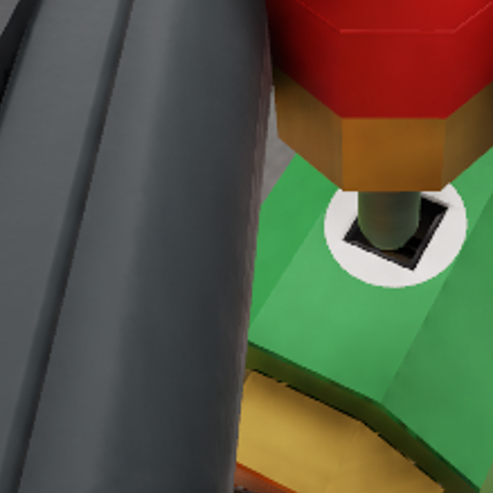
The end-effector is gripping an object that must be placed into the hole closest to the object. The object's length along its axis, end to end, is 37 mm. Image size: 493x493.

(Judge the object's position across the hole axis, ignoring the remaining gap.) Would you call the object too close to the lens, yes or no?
Yes
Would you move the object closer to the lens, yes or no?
No
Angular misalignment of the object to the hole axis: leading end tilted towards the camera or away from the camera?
Towards
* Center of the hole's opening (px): [396, 222]
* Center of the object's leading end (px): [388, 233]
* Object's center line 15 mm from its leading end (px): [390, 120]
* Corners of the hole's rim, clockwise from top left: [381, 181], [444, 207], [411, 266], [346, 237]
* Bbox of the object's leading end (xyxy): [360, 210, 415, 256]
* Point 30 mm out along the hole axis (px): [380, 9]
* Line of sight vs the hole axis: 30.2°
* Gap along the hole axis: 7.7 mm
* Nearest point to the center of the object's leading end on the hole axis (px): [392, 177]
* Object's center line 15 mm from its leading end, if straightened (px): [379, 131]
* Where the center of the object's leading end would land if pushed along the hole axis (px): [392, 276]
